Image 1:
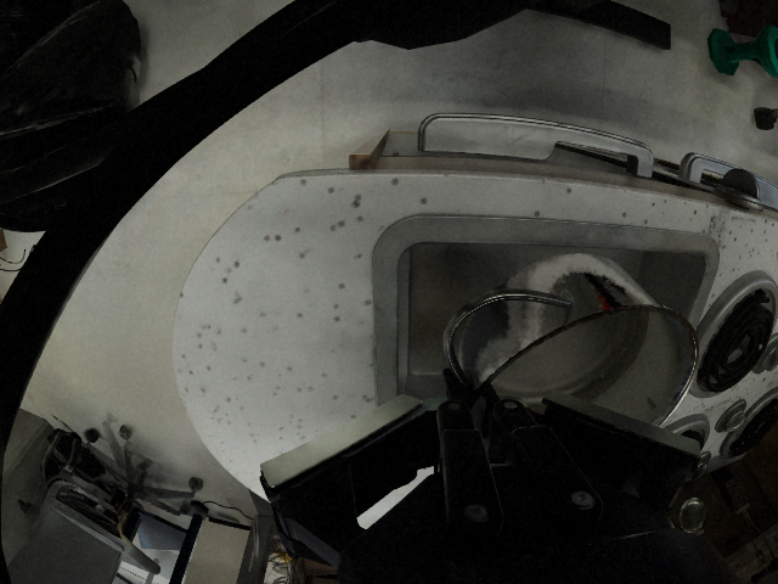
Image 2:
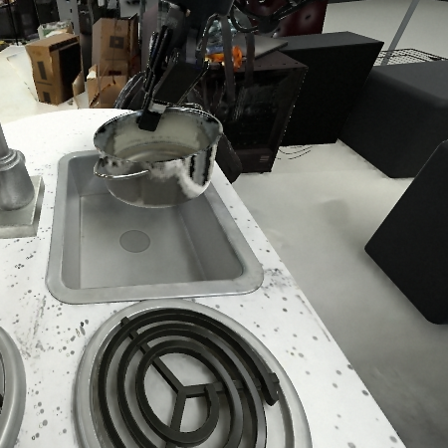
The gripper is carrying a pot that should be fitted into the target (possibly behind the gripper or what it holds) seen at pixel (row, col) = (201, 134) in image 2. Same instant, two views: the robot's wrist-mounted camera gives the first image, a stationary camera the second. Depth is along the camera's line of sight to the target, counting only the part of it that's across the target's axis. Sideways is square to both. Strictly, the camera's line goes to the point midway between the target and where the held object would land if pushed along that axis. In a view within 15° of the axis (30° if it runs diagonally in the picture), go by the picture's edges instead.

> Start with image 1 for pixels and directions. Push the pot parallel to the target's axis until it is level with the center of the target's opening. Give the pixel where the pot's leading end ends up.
(545, 323)
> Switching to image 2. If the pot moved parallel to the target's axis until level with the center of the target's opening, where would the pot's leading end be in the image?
(155, 189)
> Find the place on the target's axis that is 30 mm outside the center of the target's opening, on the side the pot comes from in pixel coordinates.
(135, 179)
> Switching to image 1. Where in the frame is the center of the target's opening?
(562, 356)
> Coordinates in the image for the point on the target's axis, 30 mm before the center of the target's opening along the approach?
(579, 385)
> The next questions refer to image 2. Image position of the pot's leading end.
(155, 180)
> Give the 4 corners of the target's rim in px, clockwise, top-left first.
(68, 157), (179, 147), (249, 278), (60, 289)
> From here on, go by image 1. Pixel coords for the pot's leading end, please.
(552, 335)
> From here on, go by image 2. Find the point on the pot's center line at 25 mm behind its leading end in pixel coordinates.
(155, 161)
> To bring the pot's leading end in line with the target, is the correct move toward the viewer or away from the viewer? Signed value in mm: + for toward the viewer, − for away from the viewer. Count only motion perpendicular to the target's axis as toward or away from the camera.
24.6
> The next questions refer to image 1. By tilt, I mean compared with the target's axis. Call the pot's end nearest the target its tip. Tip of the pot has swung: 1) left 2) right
2
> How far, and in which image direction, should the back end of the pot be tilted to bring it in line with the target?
4° to the right
